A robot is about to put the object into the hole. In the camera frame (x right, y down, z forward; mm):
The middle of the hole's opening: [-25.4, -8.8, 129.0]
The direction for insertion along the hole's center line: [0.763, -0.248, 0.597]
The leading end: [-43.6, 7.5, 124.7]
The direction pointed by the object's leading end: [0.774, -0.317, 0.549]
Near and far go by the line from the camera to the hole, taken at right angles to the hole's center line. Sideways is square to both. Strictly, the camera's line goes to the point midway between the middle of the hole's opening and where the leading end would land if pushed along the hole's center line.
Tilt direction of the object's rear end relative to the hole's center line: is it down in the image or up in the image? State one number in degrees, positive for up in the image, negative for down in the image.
-3.8

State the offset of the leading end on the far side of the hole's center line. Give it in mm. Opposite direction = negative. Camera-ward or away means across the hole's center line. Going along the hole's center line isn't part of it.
9.0

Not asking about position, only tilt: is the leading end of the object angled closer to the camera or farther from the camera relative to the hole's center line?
Closer

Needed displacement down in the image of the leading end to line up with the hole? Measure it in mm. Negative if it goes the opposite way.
-10.7
